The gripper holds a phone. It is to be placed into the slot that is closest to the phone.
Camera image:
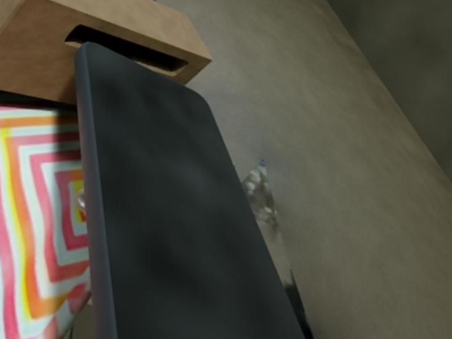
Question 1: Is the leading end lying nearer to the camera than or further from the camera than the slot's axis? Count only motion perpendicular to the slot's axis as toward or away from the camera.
nearer

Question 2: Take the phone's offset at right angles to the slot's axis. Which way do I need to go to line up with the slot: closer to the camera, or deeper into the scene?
Deeper into the scene.

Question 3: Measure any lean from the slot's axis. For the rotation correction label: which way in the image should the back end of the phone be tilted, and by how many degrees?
Right, 6°

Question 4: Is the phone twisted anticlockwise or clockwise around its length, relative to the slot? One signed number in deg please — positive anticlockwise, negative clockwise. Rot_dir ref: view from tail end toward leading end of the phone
2

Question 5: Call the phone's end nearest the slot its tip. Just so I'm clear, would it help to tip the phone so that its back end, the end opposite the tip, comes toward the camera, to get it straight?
No

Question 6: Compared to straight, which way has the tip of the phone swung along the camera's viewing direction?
Away from the camera

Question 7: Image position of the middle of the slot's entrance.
(132,53)

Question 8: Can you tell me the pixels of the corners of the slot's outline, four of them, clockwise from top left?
(78,23), (190,62), (174,77), (61,42)

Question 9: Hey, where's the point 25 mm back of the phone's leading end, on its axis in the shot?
(152,108)

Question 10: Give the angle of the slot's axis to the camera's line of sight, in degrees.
53°

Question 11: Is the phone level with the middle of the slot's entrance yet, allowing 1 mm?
no

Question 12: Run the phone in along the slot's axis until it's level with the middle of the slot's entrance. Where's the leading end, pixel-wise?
(132,49)

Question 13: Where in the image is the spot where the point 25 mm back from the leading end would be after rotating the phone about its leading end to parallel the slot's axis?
(162,114)
